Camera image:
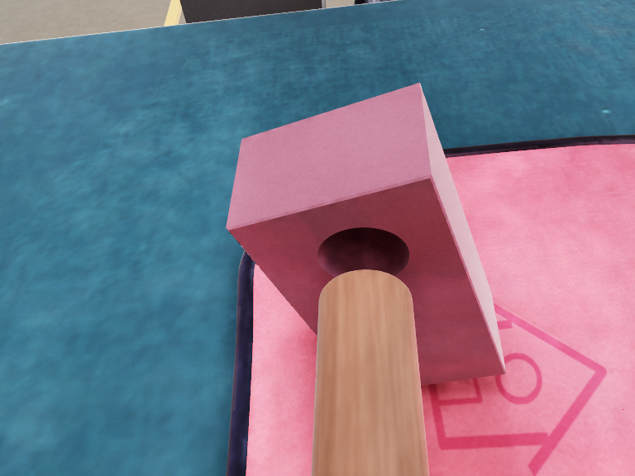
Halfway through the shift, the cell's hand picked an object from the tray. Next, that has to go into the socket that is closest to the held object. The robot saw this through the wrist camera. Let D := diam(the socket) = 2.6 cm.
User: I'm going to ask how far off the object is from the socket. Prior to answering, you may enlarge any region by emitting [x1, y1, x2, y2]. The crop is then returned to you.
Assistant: [220, 146, 550, 476]
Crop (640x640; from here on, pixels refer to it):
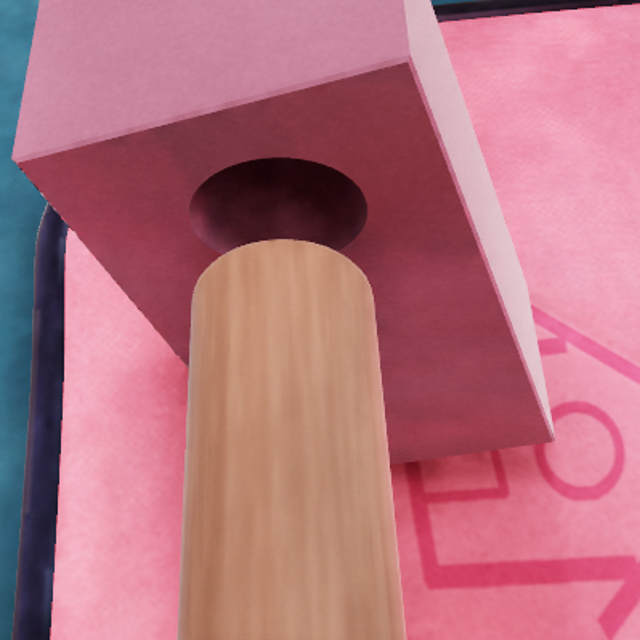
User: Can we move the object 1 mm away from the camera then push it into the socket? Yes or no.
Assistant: No. That move goes the wrong way. Tilt the object's back end 5° away from the camera, pivoting on its leading end. Move the object 1 mm towards the camera. Then guide it straight in.
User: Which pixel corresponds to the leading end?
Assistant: (281, 288)
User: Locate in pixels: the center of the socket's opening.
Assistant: (277, 214)
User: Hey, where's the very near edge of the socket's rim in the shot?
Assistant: (276, 157)
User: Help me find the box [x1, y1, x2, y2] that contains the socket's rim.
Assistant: [188, 157, 367, 265]
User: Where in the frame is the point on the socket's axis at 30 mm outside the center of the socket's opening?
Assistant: (281, 400)
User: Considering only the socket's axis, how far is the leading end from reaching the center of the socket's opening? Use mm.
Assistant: 12 mm
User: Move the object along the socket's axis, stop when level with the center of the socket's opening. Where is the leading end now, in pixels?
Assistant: (280, 217)
